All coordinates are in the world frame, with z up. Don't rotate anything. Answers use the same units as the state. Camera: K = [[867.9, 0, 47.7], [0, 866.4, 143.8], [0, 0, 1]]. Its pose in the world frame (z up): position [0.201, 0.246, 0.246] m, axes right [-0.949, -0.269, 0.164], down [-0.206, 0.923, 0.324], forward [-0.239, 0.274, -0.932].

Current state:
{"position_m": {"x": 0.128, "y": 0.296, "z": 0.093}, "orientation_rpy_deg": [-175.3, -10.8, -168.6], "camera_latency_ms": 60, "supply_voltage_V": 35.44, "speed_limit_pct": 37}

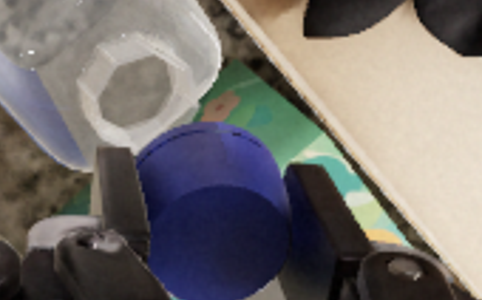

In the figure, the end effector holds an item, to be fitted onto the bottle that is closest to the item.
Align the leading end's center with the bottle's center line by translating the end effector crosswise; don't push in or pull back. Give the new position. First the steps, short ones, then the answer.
Now at {"x": 0.128, "y": 0.296, "z": 0.093}
Move by {"x": 0.005, "y": -0.008, "z": 0.000}
x: 0.128 + 0.005 = 0.133
y: 0.296 - 0.008 = 0.288
z: 0.093 + 0.000 = 0.093
Final answer: {"x": 0.133, "y": 0.288, "z": 0.093}
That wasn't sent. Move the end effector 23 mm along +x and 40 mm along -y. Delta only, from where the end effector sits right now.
{"x": 0.023, "y": -0.040, "z": 0.000}
